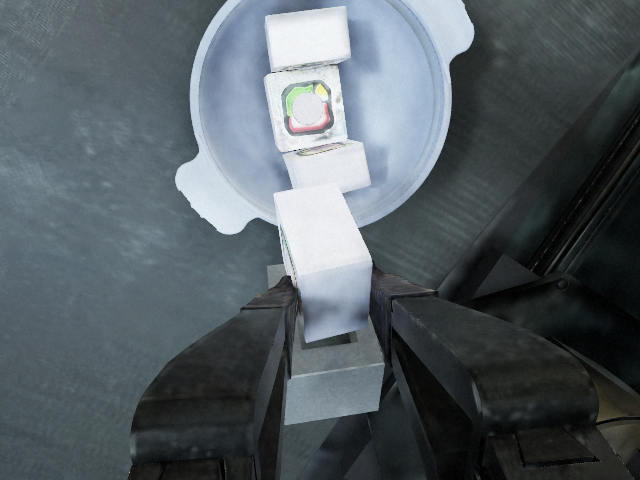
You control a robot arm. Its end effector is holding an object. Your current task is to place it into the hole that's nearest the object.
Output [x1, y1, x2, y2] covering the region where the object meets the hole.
[130, 100, 510, 480]
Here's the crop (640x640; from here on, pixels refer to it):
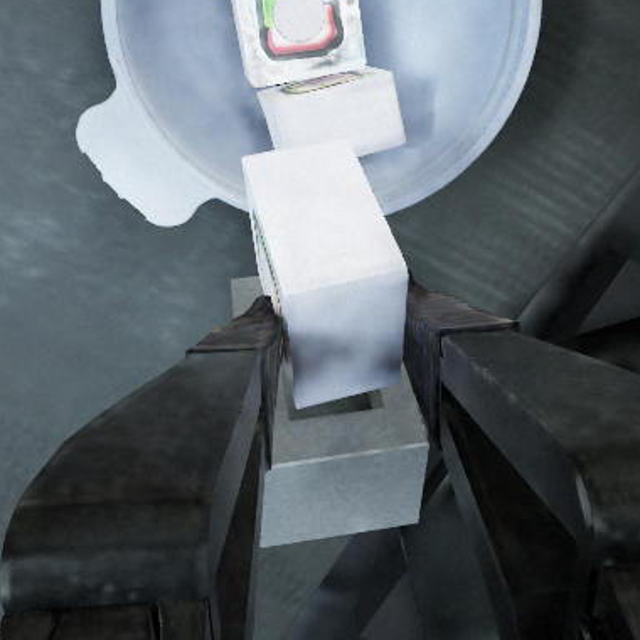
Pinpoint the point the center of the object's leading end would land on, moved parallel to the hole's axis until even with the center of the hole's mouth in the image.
[326, 409]
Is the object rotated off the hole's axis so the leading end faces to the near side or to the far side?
Far side
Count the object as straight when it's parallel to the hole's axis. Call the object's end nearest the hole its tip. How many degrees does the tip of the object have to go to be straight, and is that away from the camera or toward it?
3°, toward the camera
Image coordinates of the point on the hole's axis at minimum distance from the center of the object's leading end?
[321, 264]
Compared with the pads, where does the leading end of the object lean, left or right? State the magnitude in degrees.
Right, 1°
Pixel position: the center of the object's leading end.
[324, 325]
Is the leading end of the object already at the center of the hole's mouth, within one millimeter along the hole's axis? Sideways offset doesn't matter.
No
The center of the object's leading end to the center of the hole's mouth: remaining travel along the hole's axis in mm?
32.6 mm
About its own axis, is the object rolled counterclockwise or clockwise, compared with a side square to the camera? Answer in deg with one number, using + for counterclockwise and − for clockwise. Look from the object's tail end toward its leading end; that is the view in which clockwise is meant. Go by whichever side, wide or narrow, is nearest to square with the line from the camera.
13
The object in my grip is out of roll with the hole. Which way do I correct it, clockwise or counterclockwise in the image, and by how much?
Clockwise, by 6°.
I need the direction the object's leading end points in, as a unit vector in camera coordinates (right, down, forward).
[0.04, 0.68, 0.73]
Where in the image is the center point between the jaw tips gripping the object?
[334, 303]
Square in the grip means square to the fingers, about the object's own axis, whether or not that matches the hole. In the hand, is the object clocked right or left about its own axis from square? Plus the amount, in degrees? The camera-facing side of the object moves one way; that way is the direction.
Right, 11°
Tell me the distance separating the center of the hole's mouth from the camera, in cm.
20.5 cm
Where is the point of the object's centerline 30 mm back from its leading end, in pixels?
[319, 232]
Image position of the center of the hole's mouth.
[324, 349]
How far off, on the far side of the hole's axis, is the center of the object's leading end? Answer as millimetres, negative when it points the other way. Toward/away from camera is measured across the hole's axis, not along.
-18.9
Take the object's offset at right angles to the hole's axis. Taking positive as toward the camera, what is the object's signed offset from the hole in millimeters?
+18.9 mm
